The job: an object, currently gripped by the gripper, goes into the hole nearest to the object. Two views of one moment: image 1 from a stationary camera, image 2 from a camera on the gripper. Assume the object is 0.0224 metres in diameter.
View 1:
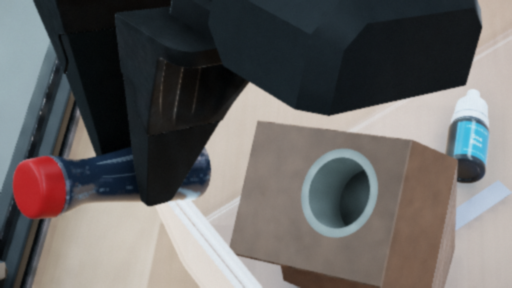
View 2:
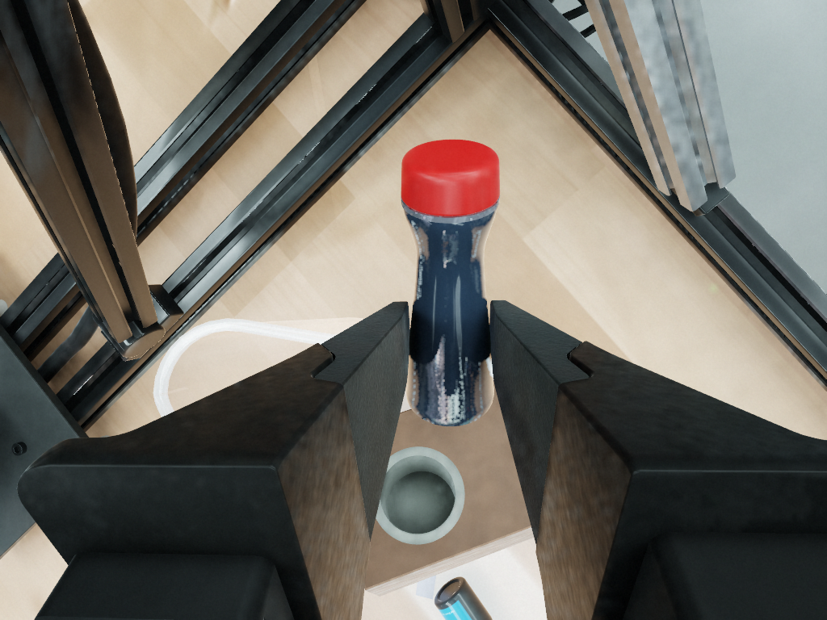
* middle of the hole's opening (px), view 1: (338, 192)
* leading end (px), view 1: (190, 166)
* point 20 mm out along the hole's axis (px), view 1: (309, 183)
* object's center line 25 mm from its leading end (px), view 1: (130, 175)
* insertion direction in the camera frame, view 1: [0.59, 0.21, 0.78]
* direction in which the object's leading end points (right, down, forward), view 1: [0.73, -0.10, 0.68]
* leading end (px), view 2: (449, 393)
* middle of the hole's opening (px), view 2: (417, 493)
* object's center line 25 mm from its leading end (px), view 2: (449, 317)
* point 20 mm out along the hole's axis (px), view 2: (413, 479)
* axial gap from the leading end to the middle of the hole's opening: 67.1 mm
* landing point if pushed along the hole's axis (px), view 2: (452, 465)
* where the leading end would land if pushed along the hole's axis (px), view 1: (302, 200)

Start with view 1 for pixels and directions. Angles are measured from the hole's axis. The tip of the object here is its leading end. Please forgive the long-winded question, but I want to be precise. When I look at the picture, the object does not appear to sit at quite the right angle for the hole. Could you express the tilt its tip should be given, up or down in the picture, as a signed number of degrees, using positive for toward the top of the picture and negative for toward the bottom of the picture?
-19°

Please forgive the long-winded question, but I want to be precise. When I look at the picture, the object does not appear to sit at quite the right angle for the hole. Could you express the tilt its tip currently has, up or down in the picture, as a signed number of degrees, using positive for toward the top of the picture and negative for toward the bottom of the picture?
+19°

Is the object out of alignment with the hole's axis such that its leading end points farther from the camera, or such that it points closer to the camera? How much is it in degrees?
6° closer

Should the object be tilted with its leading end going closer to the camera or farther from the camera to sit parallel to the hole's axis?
farther

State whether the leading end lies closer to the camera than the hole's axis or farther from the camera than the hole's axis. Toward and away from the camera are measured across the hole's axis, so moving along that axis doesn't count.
farther

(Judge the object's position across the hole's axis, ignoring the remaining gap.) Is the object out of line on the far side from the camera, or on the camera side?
On the far side from the camera, 14.8 mm.

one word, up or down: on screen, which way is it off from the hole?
down

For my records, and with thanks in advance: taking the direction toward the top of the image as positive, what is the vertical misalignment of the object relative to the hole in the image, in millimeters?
-6.8 mm

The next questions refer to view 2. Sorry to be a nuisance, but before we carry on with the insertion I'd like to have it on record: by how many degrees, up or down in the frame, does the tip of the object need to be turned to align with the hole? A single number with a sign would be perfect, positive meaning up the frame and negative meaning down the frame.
+20°
